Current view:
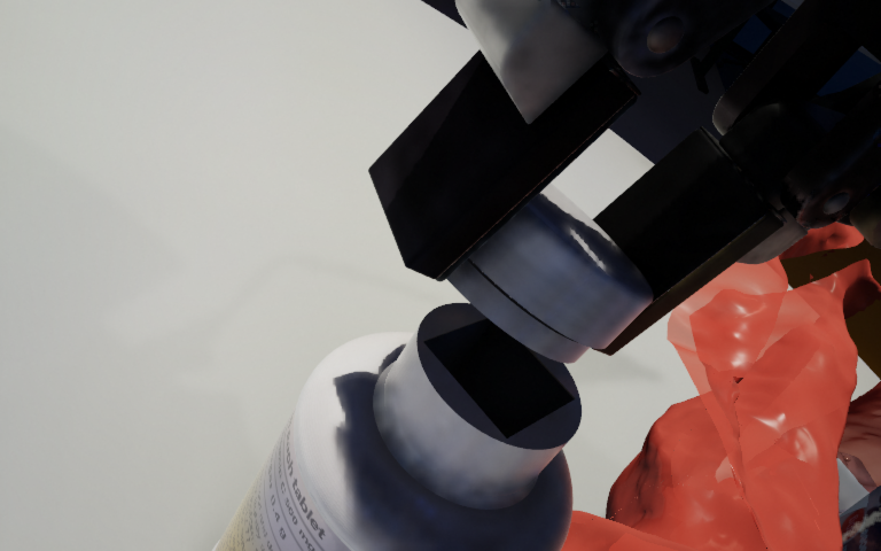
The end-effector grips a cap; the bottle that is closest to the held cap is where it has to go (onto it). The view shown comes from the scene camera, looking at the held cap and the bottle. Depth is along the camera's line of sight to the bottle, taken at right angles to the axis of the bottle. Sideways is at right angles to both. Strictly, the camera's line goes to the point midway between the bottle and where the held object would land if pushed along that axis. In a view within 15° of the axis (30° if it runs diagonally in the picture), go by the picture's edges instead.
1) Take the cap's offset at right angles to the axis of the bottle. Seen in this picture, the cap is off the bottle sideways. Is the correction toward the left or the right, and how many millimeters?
Toward the right, 9.3 mm

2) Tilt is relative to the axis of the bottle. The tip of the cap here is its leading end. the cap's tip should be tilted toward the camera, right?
no

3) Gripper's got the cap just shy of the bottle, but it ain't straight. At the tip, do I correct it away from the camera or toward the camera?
Away

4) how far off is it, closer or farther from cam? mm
farther, 2.0 mm

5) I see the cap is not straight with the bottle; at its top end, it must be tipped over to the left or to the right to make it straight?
It must be tipped to the left.

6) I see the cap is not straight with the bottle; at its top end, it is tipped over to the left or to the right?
It is tipped to the right.

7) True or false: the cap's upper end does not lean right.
false
